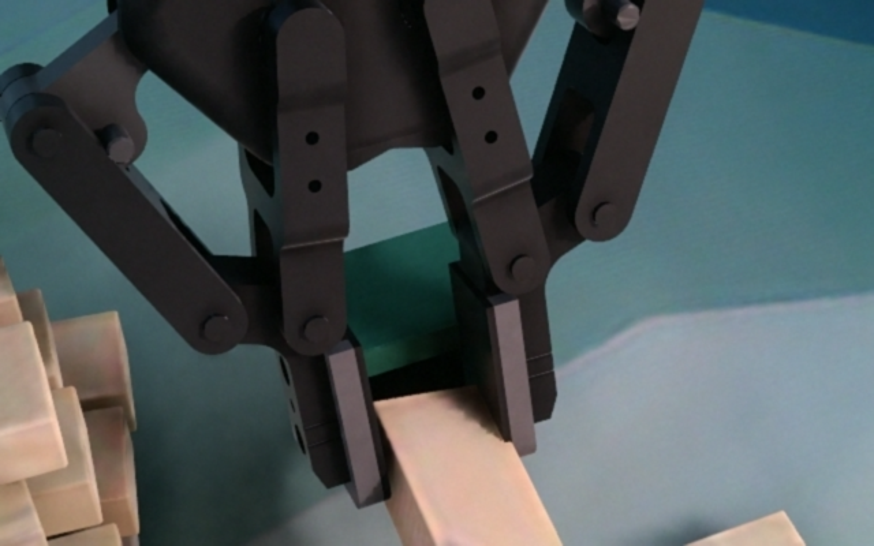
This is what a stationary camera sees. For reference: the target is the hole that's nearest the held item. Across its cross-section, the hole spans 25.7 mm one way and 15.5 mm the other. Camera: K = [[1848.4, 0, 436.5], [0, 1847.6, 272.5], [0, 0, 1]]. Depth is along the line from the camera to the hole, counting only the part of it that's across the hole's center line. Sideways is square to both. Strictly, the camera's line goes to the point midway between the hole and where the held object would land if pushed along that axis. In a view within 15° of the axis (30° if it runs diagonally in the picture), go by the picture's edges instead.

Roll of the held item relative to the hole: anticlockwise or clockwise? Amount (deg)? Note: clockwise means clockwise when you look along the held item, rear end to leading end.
clockwise, 13°
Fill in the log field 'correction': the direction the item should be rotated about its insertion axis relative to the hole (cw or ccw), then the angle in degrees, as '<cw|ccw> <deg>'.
ccw 13
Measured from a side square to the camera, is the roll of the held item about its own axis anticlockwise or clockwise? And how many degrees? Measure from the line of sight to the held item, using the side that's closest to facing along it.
clockwise, 26°
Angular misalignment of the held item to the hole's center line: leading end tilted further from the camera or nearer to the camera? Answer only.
nearer
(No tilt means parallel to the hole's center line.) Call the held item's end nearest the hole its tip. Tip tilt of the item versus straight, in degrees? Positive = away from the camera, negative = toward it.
-14°
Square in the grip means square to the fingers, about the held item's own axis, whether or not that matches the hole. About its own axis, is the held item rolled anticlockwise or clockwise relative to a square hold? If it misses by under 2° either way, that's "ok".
clockwise
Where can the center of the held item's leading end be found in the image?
[420, 413]
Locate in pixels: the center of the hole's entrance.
[426, 389]
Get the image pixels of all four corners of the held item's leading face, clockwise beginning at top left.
[370, 400], [483, 381], [468, 426], [358, 446]
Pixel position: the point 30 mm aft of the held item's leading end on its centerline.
[474, 530]
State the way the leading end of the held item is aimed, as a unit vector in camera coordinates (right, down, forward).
[-0.36, -0.71, 0.61]
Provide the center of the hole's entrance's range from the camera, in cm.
38.4 cm
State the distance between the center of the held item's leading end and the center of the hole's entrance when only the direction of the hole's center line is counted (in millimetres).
6.3 mm
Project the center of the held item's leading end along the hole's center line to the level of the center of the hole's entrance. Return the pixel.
[410, 395]
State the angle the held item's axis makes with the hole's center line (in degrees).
14°
